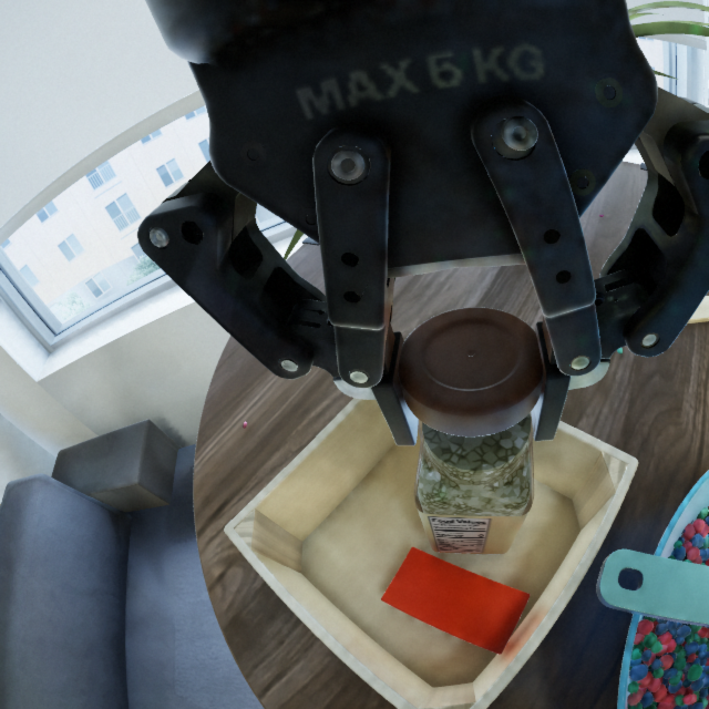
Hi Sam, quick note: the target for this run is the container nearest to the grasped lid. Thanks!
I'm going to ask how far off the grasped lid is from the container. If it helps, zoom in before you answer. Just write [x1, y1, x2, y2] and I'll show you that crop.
[400, 270, 660, 530]
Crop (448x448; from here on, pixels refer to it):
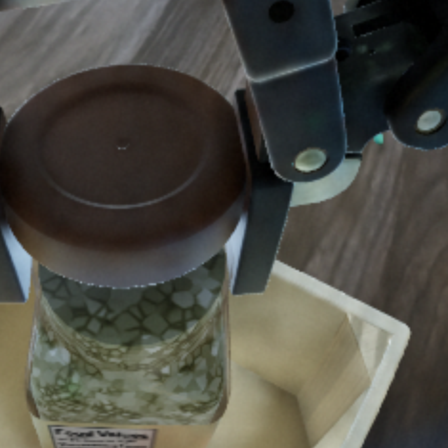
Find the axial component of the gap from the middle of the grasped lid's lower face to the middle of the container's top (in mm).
4
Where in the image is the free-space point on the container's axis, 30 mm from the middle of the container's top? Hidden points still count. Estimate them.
[130, 139]
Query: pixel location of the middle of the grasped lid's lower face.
[124, 186]
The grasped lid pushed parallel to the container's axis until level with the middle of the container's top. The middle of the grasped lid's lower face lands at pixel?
[124, 199]
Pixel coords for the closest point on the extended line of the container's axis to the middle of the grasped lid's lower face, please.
[132, 242]
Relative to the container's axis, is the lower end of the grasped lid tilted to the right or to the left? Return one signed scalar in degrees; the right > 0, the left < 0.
0
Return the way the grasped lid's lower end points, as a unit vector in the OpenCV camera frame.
[0.26, 0.71, 0.65]
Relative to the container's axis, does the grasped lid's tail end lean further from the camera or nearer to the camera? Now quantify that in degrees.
4 deg further
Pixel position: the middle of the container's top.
[132, 255]
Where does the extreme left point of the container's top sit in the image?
[29, 257]
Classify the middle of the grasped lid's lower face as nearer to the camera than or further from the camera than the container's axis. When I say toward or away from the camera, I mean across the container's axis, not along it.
Further
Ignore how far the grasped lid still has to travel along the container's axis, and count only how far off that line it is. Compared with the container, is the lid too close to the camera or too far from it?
Too far
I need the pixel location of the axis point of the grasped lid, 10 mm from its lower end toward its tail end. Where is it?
[122, 146]
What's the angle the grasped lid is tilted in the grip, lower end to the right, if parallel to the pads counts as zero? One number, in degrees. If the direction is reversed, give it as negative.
-2
